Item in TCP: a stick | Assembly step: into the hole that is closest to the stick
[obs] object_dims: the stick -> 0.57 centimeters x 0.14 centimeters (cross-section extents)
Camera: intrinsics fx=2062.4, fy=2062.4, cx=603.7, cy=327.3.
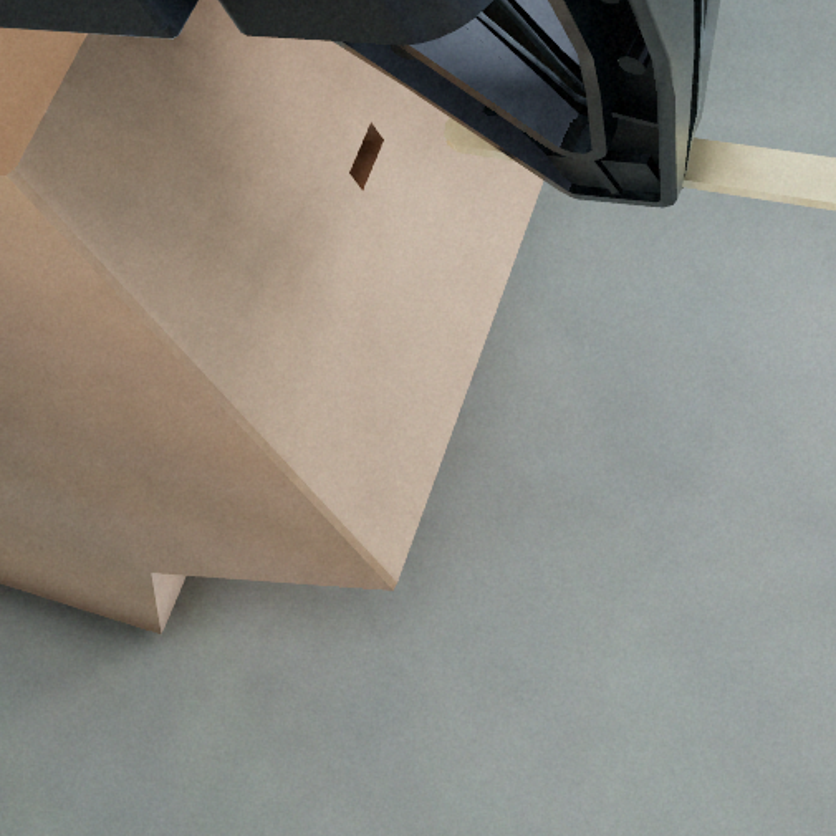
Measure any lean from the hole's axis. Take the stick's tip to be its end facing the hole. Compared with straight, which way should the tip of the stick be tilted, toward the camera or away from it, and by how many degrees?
Away from the camera, 4°
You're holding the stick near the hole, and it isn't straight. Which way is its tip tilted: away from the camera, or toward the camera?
toward
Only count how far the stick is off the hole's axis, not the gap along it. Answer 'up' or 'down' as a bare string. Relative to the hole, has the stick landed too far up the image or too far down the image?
up
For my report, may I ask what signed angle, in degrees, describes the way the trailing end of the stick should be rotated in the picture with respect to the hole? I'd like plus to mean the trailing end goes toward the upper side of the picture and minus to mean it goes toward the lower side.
+10°
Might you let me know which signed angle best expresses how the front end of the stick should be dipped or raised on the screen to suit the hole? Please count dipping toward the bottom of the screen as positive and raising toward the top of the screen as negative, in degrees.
+10°
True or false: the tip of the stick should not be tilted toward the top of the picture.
True
